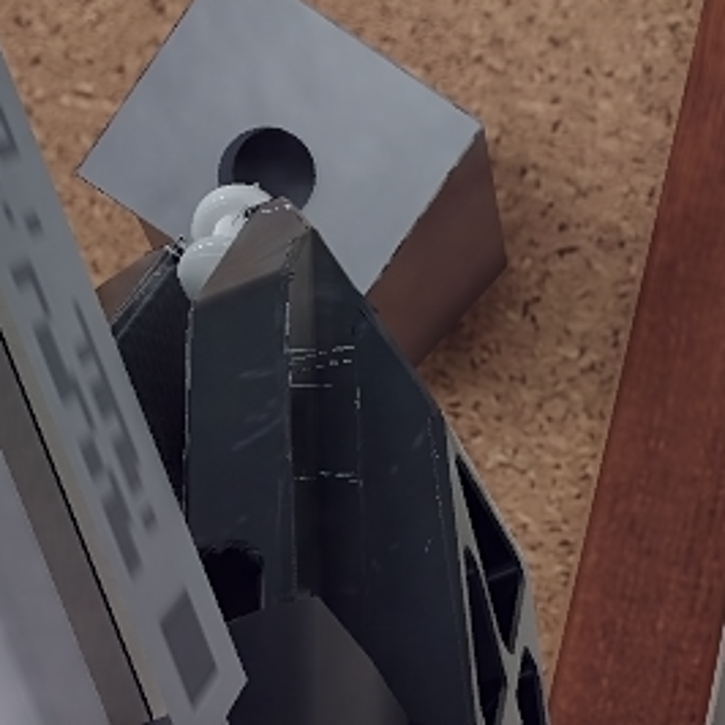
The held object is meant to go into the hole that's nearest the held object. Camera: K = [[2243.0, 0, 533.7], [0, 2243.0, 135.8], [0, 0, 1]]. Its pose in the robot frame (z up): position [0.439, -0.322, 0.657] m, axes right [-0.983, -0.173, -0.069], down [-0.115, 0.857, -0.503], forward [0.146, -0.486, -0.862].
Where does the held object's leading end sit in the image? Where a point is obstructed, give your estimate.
(257, 182)
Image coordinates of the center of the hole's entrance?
(266, 175)
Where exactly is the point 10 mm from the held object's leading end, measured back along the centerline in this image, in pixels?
(242, 221)
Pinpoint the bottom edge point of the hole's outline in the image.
(266, 224)
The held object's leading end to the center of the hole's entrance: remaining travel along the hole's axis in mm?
Can't tell exactly when looking along the axis: probably 25 to 49 mm. A side view would settle it.
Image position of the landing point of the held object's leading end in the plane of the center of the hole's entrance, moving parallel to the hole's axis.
(283, 175)
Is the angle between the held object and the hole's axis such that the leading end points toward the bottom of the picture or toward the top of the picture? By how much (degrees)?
17.7 degrees up
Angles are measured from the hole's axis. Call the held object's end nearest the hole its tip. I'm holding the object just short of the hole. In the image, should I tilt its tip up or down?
Down
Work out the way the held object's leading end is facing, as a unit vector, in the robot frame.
[0.16, -0.73, -0.66]
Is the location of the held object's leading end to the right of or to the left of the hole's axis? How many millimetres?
2 mm right
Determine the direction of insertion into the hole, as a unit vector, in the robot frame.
[0.18, -0.49, -0.86]
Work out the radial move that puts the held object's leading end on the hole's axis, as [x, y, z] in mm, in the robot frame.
[1.6, 0.3, 0.2]
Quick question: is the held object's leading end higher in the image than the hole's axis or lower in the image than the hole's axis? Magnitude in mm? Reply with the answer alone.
0 mm
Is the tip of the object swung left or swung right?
It's swung right.
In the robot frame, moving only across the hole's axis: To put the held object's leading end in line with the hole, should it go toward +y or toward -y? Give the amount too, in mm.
0 mm
